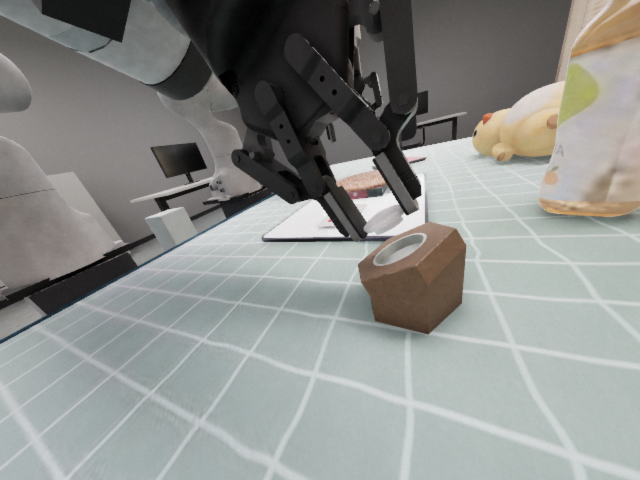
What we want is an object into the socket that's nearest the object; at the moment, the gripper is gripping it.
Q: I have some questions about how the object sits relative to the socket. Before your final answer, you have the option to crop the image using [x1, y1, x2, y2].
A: [340, 180, 450, 290]
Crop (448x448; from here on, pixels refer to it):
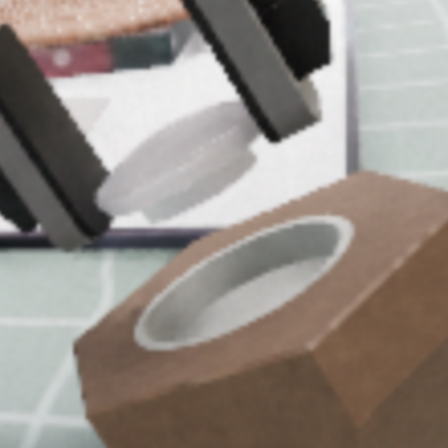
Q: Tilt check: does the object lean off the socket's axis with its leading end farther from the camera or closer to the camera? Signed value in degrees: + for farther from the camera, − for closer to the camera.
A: -1
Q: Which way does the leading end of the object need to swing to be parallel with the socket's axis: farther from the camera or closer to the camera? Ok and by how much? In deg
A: 1 degree farther
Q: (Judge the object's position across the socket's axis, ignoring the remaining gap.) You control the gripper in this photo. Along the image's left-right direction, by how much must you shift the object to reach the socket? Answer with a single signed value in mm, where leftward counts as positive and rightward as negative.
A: +2.9 mm
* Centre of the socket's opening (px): (236, 280)
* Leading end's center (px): (200, 189)
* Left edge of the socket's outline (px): (143, 331)
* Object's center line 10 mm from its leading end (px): (167, 137)
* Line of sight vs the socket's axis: 71 degrees
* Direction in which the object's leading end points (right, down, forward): [0.56, 0.83, 0.08]
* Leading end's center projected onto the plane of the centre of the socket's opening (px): (252, 271)
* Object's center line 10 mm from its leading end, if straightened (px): (167, 137)
